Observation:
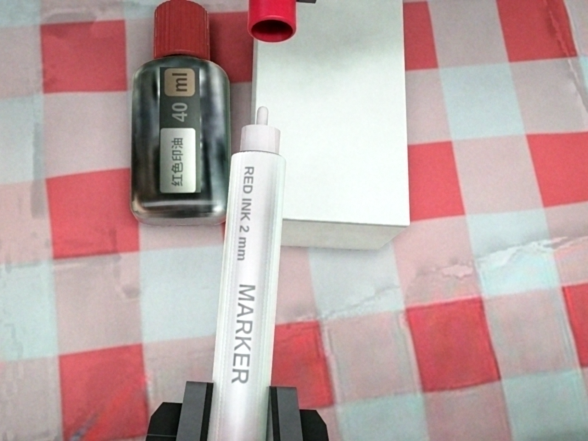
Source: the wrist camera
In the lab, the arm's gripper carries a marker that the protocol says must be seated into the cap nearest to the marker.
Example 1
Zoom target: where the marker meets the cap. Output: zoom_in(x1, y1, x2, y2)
zoom_in(140, 0, 440, 300)
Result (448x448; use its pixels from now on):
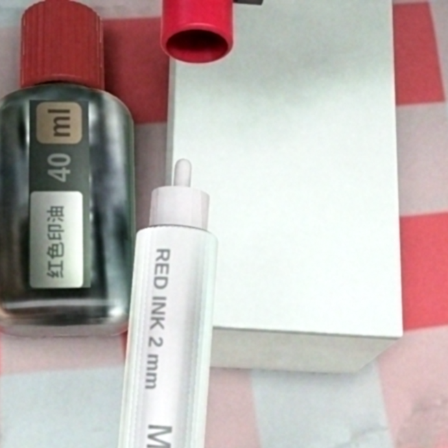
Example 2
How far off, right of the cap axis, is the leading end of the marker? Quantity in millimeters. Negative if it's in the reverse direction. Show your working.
Leading end at (183, 158), cap at (197, 46)
Gap along the axis ≈ 24.5 mm
Pushed straight in, it lands at (185, 37)
Its miss has a component of 11.6 px left
Scale that way ≈ 5.28 px/mm
Offset = 11.6 / 5.28 = 2.2 mm
Answer: -2.2
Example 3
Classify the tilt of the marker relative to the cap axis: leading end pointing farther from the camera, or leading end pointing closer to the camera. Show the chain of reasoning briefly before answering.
Leading end at (183, 158)
50 mm back along its center line: (161, 434)
If it were straight, that would be at (180, 433)
The difference has a component of 3.0 px farther from the camera
At about 0.73 px/mm, that's 3.0 / 0.73 = 4.1 mm
Its back end leans asin(4.1 / 50) = 5° that way, so its leading end points closer to the camera
Answer: closer
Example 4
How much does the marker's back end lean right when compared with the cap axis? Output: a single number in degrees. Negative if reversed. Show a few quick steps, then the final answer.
Leading end at (183, 158)
50 mm back along its center line: (161, 434)
If it were straight, that would be at (180, 433)
The difference has a component of 18.5 px left
At about 5.85 px/mm, that's 18.5 / 5.85 = 3.2 mm
Its back end leans asin(3.2 / 50) = 4° that way, so its leading end points right
Answer: -4
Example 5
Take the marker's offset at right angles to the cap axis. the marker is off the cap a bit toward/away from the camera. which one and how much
toward, 2.9 mm
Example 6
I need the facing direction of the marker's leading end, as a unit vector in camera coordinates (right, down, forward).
[0.07, -0.99, 0.16]
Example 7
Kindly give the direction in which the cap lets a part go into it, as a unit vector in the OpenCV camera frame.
[0.00, -0.97, 0.23]
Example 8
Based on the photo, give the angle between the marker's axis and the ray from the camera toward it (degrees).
71
